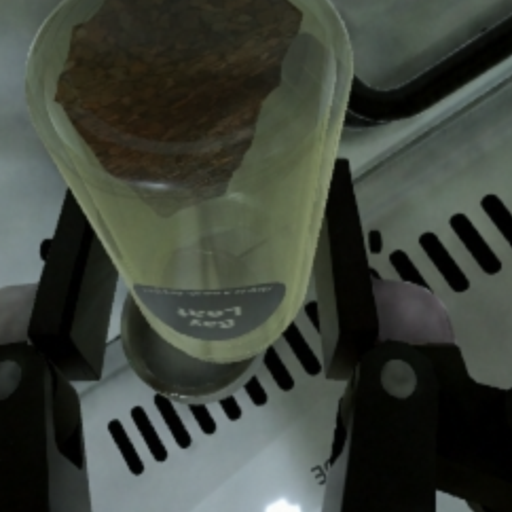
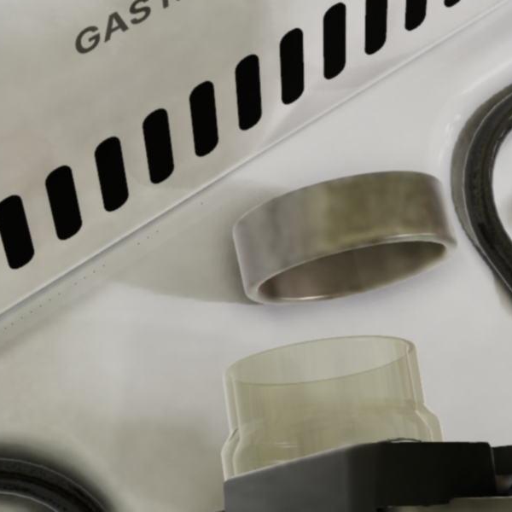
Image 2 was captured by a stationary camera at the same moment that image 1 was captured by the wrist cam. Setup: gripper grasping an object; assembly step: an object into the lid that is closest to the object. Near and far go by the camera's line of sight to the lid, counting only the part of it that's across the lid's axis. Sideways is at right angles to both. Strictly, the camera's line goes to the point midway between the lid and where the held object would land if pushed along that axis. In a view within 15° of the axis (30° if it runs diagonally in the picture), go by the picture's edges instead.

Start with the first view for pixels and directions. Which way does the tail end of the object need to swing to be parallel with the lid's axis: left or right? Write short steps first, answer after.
Leading end at [224, 286]
50 mm back along its center line: [210, 196]
If it were straight, that would be at [188, 199]
The difference has a component of 20.3 px right
At about 5.31 px/mm, that's 20.3 / 5.31 = 3.8 mm
Its tail end leans asin(3.8 / 50) = 4° that way, so its leading end points left
Answer: left
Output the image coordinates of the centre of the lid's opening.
[192, 314]
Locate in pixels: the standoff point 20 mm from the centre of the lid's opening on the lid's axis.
[178, 292]
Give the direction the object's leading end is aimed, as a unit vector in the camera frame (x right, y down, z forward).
[0.04, 0.58, 0.81]
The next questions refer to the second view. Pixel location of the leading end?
[319, 361]
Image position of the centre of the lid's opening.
[352, 273]
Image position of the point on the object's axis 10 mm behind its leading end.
[326, 411]
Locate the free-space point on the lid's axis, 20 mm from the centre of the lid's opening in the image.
[374, 369]
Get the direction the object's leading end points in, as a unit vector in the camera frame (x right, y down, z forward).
[-0.14, -0.95, 0.29]
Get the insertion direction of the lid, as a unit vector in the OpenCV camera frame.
[-0.21, -0.94, 0.25]
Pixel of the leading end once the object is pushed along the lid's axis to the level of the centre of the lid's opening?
[300, 278]
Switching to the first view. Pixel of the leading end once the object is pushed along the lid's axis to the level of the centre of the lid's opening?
[232, 306]
